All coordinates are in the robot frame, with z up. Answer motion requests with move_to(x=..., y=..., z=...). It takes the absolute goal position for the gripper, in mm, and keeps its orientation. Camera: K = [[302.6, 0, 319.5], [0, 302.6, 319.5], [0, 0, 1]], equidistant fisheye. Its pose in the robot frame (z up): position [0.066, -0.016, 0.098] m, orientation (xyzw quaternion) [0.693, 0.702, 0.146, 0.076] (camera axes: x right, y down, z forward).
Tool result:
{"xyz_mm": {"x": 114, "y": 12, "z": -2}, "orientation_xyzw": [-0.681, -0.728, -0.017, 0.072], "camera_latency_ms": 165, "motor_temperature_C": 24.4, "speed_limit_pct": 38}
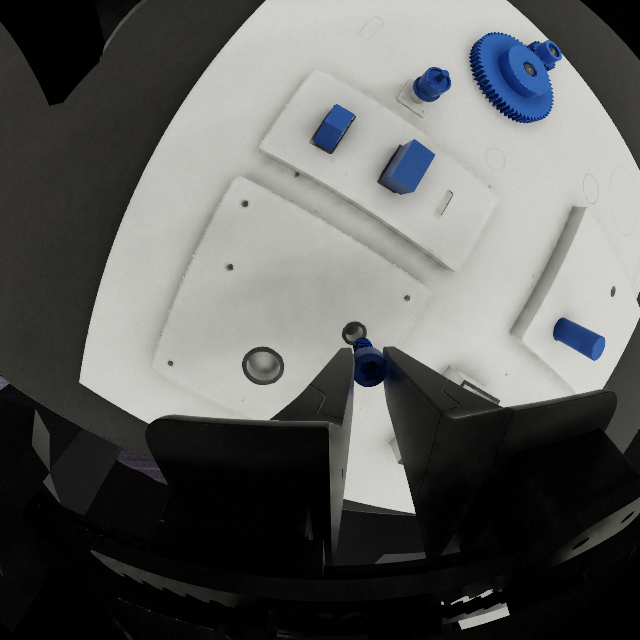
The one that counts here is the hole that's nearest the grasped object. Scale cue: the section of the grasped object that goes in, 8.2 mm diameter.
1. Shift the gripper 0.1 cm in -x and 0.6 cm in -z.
move_to(x=113, y=12, z=-8)

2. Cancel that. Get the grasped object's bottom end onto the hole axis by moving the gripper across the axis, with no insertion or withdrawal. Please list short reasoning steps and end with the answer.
Now at {"x": 114, "y": 12, "z": -2}
Move by {"x": 2, "y": 1, "z": 0}
x: 114 + 2 = 116
y: 12 + 1 = 13
z: -2 + 0 = -2
=> move_to(x=116, y=13, z=-2)

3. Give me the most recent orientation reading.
[-0.681, -0.728, -0.017, 0.072]
